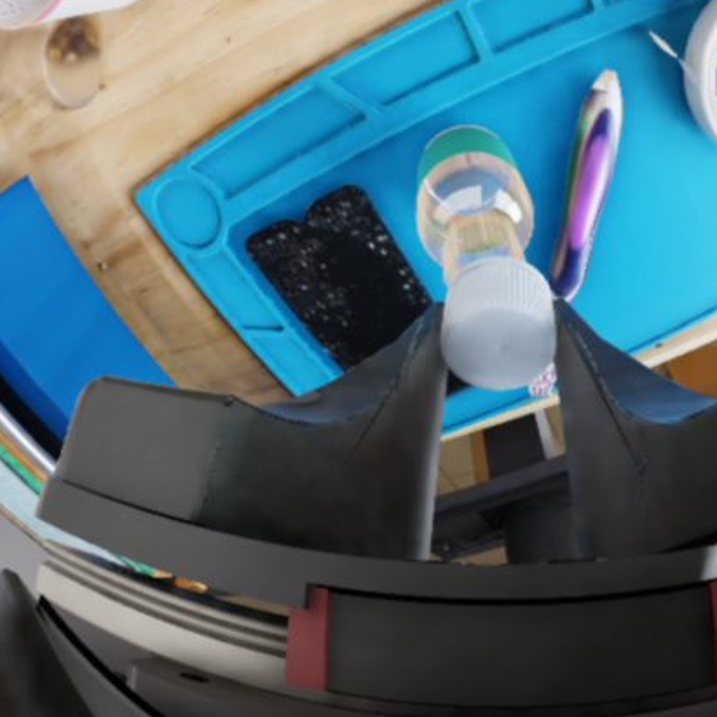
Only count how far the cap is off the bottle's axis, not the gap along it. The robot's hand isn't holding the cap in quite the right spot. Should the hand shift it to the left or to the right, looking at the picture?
It should shift it to the left.
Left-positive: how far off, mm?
-1.9 mm
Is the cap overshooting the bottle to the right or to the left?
right
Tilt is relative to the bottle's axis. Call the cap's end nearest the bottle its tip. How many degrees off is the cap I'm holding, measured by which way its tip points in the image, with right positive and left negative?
8°
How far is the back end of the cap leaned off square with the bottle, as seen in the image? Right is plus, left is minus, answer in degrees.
-8°
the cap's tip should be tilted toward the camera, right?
yes
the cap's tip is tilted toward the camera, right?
no
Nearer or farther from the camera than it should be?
farther
